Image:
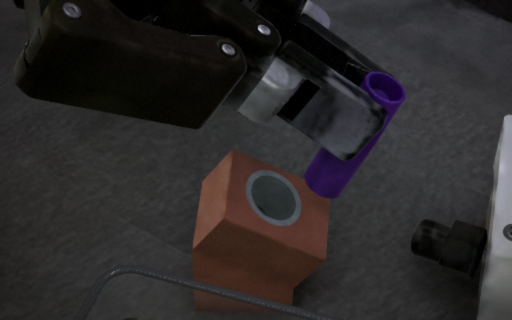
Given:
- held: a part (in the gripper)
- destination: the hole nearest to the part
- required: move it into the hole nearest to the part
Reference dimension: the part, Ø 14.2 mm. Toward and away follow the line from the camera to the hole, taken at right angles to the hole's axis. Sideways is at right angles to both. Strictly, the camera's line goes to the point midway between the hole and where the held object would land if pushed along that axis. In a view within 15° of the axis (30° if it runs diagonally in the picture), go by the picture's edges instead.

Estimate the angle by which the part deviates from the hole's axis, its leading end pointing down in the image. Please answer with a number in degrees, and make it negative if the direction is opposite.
10
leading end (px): (323, 182)
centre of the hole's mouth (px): (273, 197)
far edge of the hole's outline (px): (286, 185)
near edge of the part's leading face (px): (313, 192)
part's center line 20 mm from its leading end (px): (350, 141)
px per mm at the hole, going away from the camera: 2.1
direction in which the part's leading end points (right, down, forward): [-0.39, 0.66, 0.64]
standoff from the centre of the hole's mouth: 24 mm
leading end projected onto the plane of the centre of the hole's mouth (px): (285, 218)
